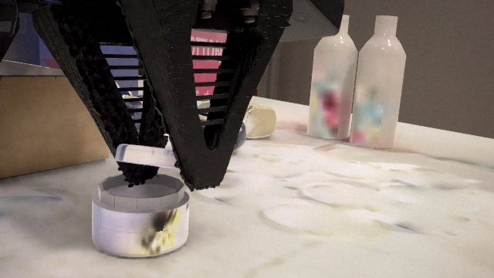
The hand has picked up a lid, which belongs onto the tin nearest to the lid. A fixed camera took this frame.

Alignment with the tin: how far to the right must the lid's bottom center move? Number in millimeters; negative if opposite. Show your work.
Bottom at (167, 167), tin at (141, 184)
Gap along the axis ≈ 9.1 mm
Pushed straight on, it lands at (166, 189)
Its miss has a component of 25.3 px to the right
Scale that way ≈ 2.43 px/mm
Offset = 25.3 / 2.43 = 10.4 mm
So: -10.4
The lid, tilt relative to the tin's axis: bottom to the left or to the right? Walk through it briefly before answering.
Bottom at (167, 167)
10 mm back along its center line: (170, 143)
If it were straight, that would be at (168, 144)
The difference has a component of 3.0 px to the right
At about 2.47 px/mm, that's 3.0 / 2.47 = 1.2 mm
Its back end leans asin(1.2 / 10) = 7° that way, so its bottom points to the left
So: Left
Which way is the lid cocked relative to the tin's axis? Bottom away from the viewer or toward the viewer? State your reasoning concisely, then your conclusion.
If it were straight, the lid would be seen about 74° from end-on
It's seen about 90° from end-on
Its back end leans 90 - 74 = 16° away from the viewer, so its bottom points toward the viewer
So: Toward
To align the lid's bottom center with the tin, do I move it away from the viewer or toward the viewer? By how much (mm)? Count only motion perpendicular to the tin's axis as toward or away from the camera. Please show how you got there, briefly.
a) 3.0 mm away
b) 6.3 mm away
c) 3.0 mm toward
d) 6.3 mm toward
Bottom at (167, 167), tin at (141, 184)
Gap along the axis ≈ 9.1 mm
Pushed straight on, it lands at (166, 189)
Its miss has a component of 4.7 px toward the viewer
Scale that way ≈ 0.75 px/mm
Offset = 4.7 / 0.75 = 6.3 mm
So: b
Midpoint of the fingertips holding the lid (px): (171, 182)
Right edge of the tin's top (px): (184, 184)
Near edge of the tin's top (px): (140, 198)
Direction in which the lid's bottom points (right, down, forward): [-0.13, 0.99, -0.08]
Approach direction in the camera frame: [-0.06, 0.98, 0.21]
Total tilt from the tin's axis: 17 deg
